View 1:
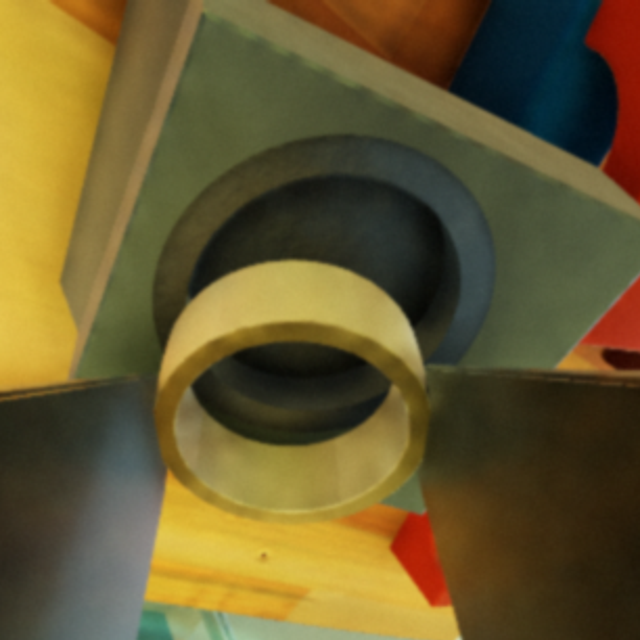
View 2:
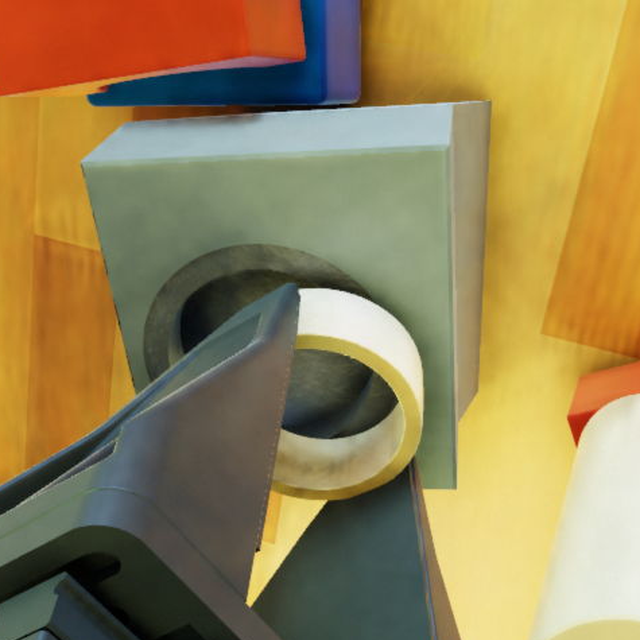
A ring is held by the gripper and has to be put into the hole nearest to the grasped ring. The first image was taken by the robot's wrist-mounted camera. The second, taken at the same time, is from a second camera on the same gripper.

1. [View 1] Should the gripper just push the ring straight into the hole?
Not yet. Tilt the ring's back end 6° to the right, pivoting on its leading end. Move the ring 7.1 mm to the right and 8.3 mm toward the viewer. Then slide it straight in.
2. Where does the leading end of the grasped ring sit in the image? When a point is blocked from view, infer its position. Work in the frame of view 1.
(290, 371)
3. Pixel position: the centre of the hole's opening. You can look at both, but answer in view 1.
(323, 308)
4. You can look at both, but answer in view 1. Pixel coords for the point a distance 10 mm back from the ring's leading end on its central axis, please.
(290, 413)
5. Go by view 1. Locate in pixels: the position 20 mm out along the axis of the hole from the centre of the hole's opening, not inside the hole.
(345, 391)
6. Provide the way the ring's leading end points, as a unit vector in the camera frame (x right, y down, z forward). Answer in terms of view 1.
[0.05, -0.67, 0.74]
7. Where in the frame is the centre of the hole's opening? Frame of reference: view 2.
(269, 364)
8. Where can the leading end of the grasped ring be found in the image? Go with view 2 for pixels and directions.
(321, 374)
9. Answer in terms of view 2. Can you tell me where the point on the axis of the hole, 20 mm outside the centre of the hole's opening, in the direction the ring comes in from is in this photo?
(248, 420)
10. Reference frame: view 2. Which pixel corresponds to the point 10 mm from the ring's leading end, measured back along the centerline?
(316, 406)
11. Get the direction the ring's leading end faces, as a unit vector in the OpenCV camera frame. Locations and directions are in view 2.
[0.08, -0.60, 0.79]
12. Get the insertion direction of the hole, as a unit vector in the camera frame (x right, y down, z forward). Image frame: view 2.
[0.13, -0.53, 0.84]
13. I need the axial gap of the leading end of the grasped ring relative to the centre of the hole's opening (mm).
3.0
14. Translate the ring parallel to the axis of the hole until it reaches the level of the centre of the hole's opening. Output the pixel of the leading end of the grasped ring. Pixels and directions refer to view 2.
(323, 367)
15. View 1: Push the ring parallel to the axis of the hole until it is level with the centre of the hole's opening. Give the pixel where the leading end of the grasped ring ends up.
(288, 360)
